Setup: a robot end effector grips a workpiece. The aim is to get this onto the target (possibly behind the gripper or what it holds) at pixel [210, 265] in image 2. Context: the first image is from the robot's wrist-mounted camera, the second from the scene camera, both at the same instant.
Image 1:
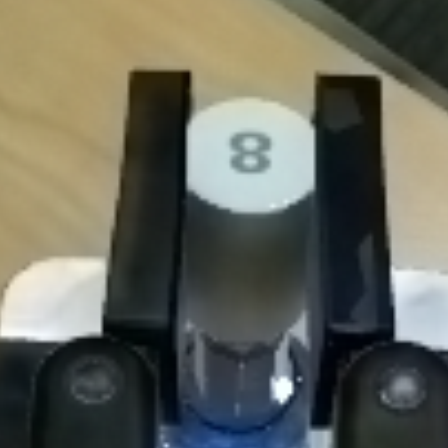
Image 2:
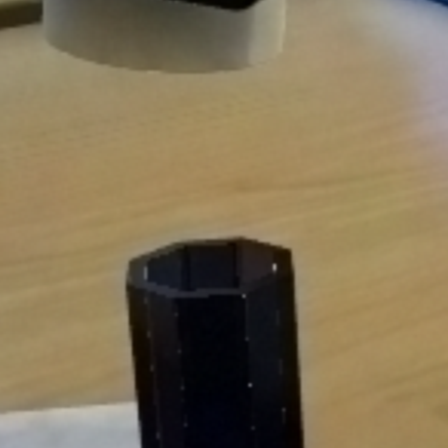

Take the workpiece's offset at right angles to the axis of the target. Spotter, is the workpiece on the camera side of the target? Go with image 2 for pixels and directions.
No
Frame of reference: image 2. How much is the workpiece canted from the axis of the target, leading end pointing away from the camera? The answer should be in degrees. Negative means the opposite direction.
5
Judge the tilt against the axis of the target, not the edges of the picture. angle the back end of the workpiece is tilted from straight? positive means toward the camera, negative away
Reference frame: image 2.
+5°
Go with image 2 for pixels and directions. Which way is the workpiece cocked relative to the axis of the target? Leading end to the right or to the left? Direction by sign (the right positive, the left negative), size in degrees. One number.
-8
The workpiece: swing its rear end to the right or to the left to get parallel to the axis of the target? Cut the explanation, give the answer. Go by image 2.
left
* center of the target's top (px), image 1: (242, 318)
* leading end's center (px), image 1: (241, 285)
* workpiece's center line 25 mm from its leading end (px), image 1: (250, 166)
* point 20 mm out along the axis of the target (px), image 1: (246, 259)
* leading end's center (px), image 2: (161, 40)
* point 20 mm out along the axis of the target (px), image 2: (190, 7)
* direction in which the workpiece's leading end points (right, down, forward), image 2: [-0.06, 0.92, 0.39]
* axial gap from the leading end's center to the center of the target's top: 17 mm
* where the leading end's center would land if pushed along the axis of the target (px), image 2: (180, 261)
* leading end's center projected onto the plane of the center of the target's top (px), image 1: (239, 335)
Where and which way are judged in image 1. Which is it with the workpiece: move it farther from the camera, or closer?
Move it farther from the camera, 3 mm.
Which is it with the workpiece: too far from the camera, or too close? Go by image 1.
Too close to the camera, 3 mm.
